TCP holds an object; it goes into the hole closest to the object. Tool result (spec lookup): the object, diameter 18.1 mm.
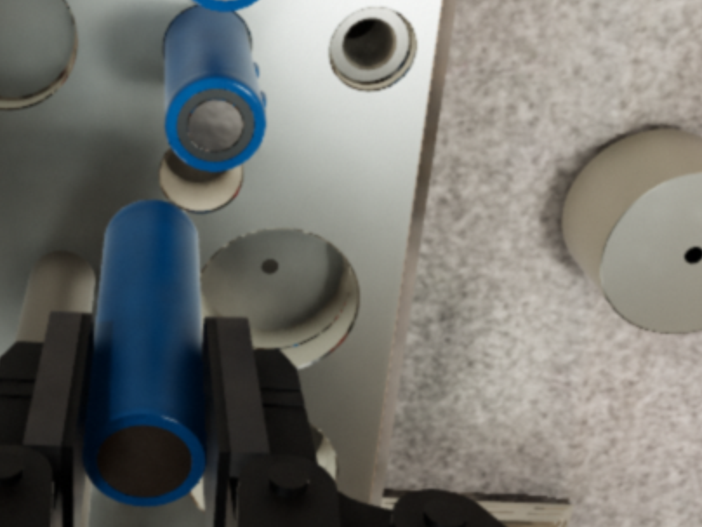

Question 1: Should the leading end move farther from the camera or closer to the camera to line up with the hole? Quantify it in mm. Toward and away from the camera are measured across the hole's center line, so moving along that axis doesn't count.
farther, 4.3 mm
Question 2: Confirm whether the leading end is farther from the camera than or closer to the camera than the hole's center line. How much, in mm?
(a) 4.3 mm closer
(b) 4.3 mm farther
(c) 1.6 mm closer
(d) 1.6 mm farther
a
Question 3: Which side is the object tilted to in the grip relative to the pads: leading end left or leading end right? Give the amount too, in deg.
0°
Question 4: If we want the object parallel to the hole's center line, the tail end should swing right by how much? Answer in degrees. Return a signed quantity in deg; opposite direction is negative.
1
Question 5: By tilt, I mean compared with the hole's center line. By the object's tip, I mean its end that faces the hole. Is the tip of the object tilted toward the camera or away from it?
toward
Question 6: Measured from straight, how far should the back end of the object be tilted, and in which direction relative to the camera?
4°, toward the camera
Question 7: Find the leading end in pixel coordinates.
(151, 238)
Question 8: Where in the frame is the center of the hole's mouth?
(201, 174)
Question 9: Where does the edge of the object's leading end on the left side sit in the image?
(104, 240)
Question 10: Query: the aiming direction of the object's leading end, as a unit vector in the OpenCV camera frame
[0.04, -0.51, 0.86]
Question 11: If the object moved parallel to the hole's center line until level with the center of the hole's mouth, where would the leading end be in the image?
(152, 159)
